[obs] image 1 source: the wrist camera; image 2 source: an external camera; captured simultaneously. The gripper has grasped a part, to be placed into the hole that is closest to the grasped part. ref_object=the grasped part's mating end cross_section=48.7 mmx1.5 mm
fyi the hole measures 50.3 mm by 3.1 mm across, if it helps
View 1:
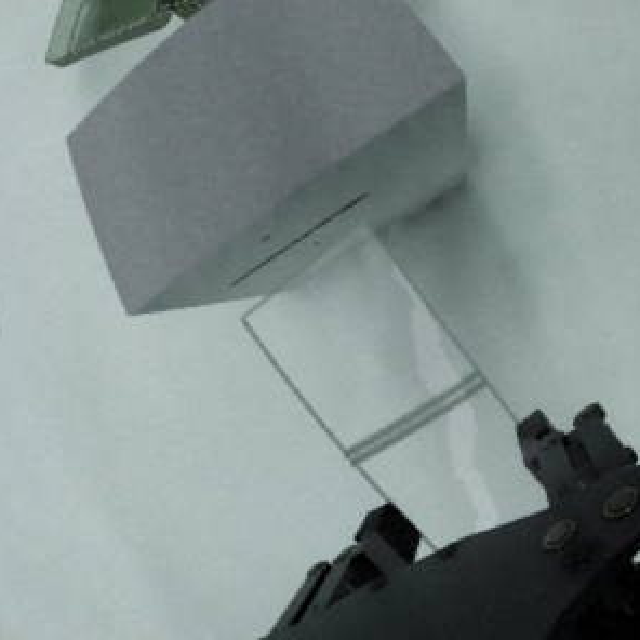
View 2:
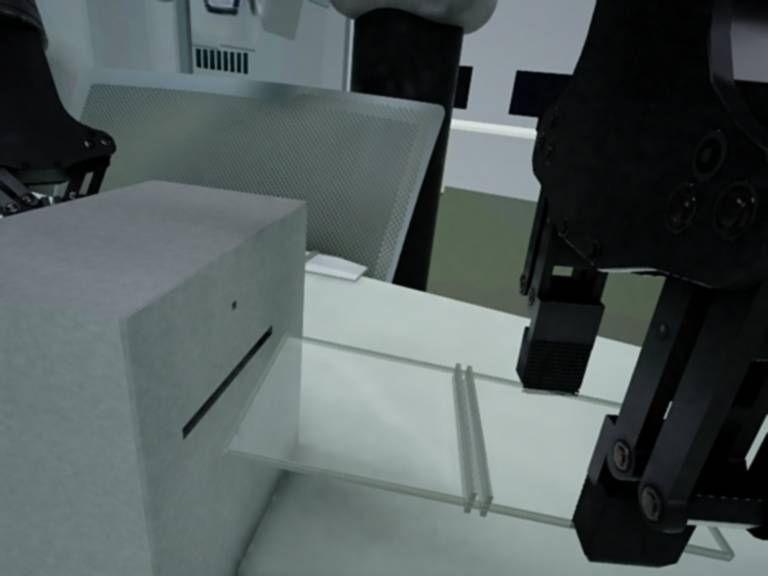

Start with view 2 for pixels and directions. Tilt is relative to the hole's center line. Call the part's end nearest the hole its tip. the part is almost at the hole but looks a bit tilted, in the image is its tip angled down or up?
its tip is angled up.
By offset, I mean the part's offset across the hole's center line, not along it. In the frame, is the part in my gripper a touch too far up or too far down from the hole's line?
down
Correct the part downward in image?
No
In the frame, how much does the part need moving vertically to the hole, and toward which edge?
2 mm, toward the top edge
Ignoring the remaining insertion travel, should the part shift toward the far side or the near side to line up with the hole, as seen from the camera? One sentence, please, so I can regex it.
It should shift toward the far side.
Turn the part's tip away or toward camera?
away
